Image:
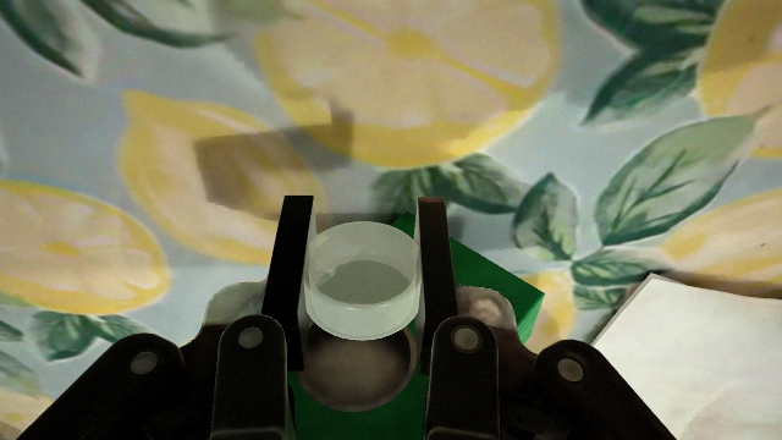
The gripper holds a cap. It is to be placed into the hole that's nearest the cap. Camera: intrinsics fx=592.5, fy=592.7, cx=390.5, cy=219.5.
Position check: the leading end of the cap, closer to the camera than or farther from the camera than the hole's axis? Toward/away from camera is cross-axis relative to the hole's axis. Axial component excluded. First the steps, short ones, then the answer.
Leading end at [363, 295], hole at [354, 353]
Gap along the axis ≈ 30.0 mm
Pushed straight in, it lands at [364, 361]
Its miss has a component of 8.8 px closer to the camera
Scale that way ≈ 3.23 px/mm
Offset = 8.8 / 3.23 = 2.7 mm
Answer: closer

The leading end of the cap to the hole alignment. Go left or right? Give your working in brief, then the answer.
Leading end at [363, 295], hole at [354, 353]
Gap along the axis ≈ 30.0 mm
Pushed straight in, it lands at [364, 361]
Its miss has a component of 9.3 px right
Scale that way ≈ 3.66 px/mm
Offset = 9.3 / 3.66 = 2.5 mm
Answer: left

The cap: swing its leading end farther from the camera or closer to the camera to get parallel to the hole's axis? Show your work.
If it were straight, the cap would be seen about 36° from end-on
It's seen about 43° from end-on
Its tail end leans 43 - 36 = 7° farther from the camera, so its leading end points closer to the camera
Answer: farther

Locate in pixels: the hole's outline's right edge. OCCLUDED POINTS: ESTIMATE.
[410, 350]

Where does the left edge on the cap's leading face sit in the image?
[303, 297]

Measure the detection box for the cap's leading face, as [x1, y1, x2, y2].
[303, 255, 422, 343]

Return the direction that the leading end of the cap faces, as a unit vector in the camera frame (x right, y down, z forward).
[-0.02, 0.77, 0.64]

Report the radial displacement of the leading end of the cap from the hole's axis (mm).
3.7 mm
